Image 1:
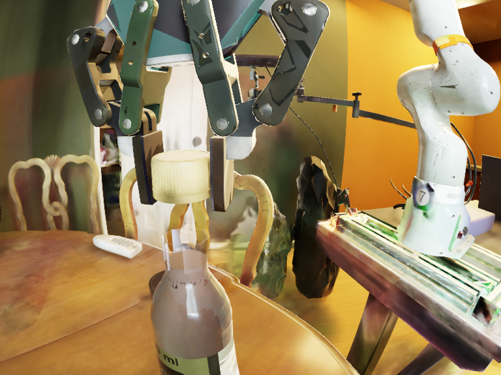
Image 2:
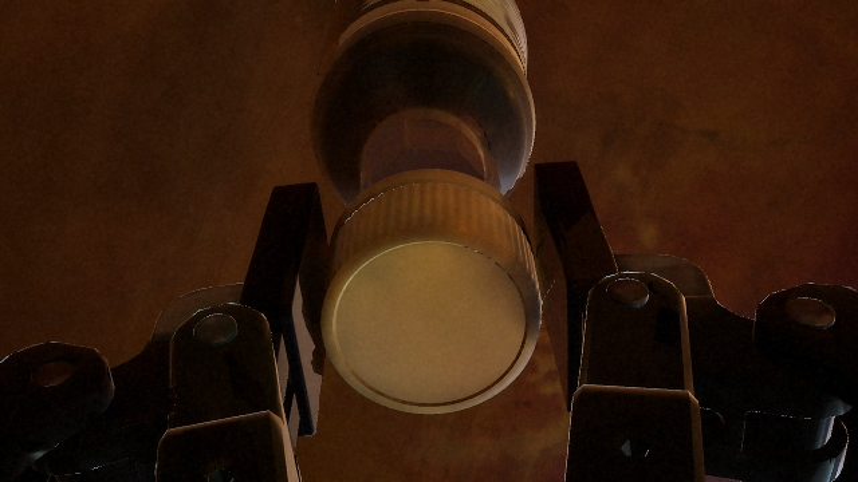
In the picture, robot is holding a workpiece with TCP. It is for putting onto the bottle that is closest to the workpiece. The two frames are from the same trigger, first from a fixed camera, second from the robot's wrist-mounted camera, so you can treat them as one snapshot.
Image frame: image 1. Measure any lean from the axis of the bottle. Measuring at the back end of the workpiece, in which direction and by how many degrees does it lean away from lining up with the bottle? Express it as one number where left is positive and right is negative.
+2°
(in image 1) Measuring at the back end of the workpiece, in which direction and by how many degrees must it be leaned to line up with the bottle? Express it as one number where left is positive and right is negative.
-2°
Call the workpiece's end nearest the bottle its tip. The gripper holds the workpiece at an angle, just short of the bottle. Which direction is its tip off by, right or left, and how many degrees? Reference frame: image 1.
Right, 2 degrees
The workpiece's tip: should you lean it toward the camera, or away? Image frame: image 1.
toward
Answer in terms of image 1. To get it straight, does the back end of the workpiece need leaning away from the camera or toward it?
Away from the camera
